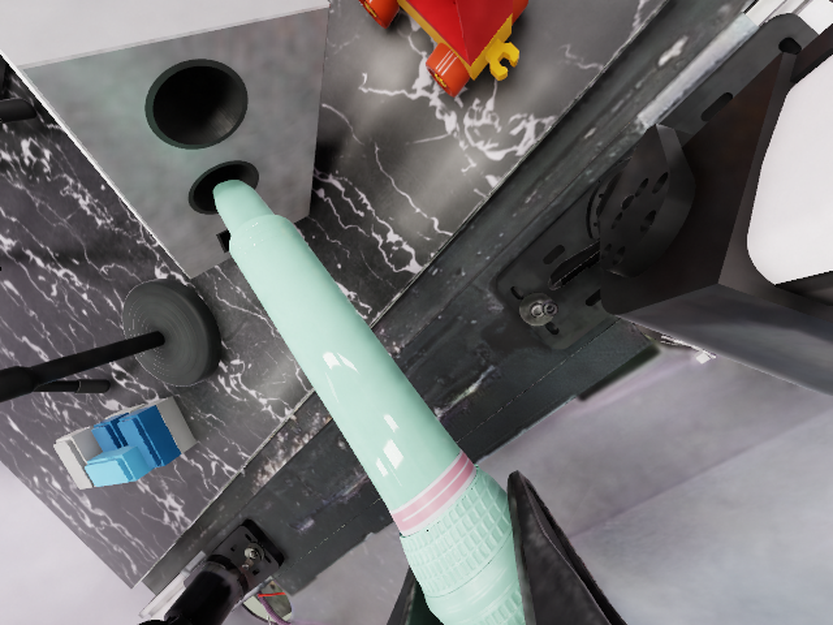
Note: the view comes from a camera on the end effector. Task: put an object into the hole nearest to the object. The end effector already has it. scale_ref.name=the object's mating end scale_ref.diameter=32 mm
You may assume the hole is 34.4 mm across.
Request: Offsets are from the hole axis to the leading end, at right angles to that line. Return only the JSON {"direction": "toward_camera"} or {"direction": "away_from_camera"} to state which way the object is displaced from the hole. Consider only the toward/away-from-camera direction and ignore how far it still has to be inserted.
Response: {"direction": "toward_camera"}
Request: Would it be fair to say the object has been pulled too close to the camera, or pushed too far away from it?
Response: pulled
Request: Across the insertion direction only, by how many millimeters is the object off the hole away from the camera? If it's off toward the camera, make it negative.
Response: -6.8 mm
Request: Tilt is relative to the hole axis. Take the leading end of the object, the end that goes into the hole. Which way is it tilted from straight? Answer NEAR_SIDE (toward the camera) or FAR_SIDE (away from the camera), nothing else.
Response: FAR_SIDE
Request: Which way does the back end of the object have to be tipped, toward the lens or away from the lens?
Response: Away from the lens
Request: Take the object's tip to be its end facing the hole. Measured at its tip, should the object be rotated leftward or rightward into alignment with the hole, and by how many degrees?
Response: Leftward, 5°
